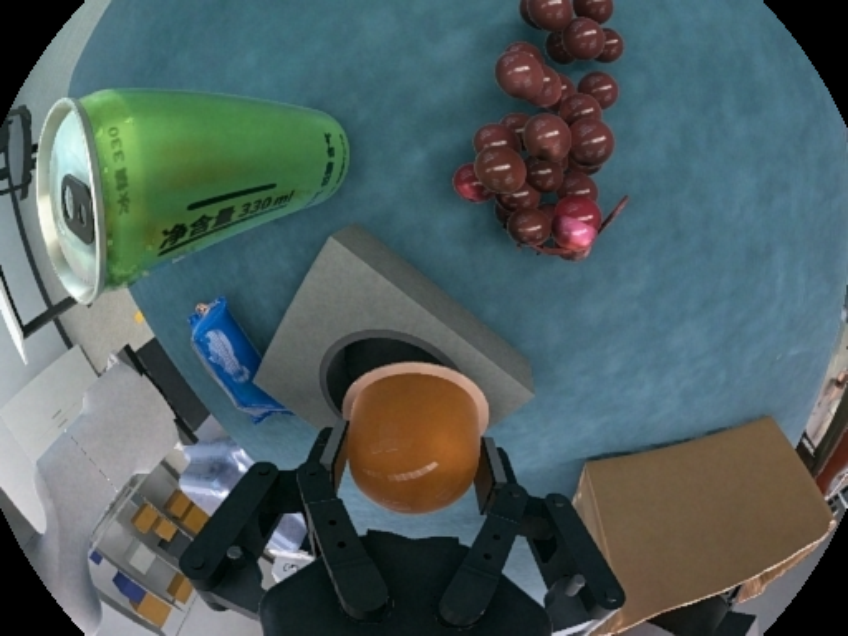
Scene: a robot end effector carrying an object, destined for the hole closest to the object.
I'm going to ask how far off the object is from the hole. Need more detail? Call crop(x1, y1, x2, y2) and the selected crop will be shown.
crop(260, 250, 610, 600)
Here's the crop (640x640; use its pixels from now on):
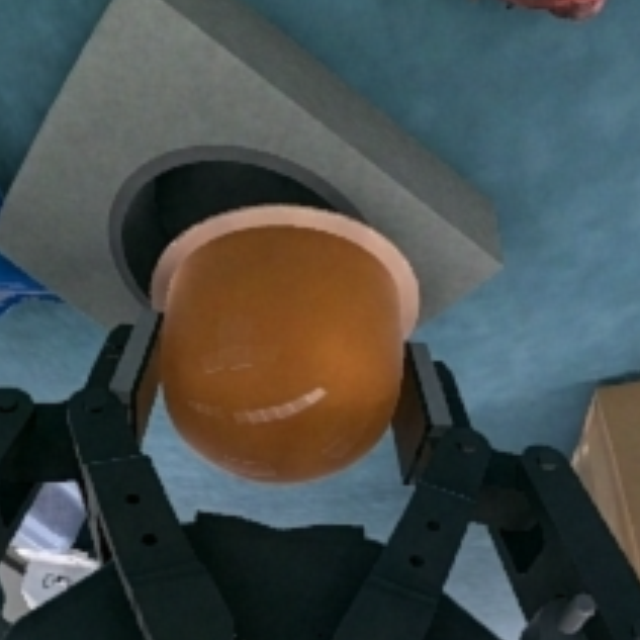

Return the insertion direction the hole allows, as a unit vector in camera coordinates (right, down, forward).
[0.17, -0.46, 0.87]

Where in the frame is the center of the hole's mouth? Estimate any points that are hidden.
(239, 269)

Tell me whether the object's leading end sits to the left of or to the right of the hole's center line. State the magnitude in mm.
17 mm right

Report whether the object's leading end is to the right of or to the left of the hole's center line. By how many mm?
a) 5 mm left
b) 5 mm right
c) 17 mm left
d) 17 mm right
d

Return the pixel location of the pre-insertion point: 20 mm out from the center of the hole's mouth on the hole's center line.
(223, 311)

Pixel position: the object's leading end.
(284, 309)

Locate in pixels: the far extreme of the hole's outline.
(218, 344)

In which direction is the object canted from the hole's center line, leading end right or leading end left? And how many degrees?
9 degrees left

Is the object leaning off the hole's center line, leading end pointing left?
yes

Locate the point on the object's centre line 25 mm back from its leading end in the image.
(280, 376)

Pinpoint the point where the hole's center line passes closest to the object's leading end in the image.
(225, 308)

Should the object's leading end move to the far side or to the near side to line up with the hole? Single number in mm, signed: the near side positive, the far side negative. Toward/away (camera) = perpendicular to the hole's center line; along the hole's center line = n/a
-8

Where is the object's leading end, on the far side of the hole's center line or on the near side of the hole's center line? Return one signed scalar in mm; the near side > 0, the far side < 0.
8

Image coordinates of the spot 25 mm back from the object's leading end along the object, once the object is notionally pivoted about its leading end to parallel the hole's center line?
(267, 373)

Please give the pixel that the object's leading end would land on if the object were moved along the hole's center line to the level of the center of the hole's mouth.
(295, 269)

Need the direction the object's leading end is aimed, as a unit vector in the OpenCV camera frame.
[0.02, -0.49, 0.87]
